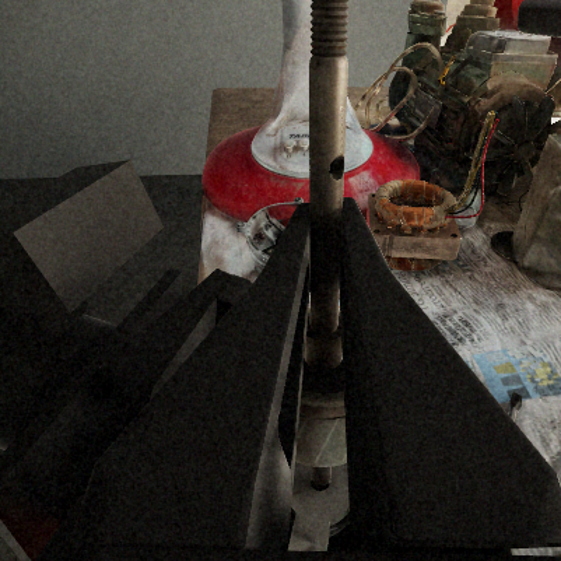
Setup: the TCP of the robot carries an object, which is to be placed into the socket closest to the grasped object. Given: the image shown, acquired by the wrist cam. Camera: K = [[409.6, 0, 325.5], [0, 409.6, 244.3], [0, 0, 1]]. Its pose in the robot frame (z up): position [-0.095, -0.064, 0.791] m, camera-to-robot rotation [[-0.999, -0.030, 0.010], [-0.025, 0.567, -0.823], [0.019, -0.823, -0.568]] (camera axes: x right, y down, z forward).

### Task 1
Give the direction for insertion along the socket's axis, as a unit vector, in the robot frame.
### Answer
[0.00, 0.00, -1.00]
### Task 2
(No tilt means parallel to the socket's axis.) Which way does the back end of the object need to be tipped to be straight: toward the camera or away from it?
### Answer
The back end needs to be tipped toward the camera.
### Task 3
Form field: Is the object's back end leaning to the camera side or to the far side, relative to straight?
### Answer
The back end leans 5° to the far side.
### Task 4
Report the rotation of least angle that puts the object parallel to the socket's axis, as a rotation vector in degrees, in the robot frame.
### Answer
[-5, 0, 0]
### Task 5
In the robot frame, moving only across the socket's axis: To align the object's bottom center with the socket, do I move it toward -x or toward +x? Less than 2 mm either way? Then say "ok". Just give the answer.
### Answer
ok
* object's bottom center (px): (321, 475)
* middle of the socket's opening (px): (320, 480)
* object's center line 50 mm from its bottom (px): (322, 388)
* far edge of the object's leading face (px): (321, 466)
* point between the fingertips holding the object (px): (325, 215)
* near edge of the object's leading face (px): (321, 485)
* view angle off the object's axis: 30°
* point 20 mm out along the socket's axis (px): (320, 453)
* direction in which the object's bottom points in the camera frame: [-0.02, 0.87, 0.50]
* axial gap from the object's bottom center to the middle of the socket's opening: 4.5 mm
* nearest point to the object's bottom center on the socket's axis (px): (320, 474)
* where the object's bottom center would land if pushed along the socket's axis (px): (321, 481)
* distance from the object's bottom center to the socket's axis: 0.7 mm
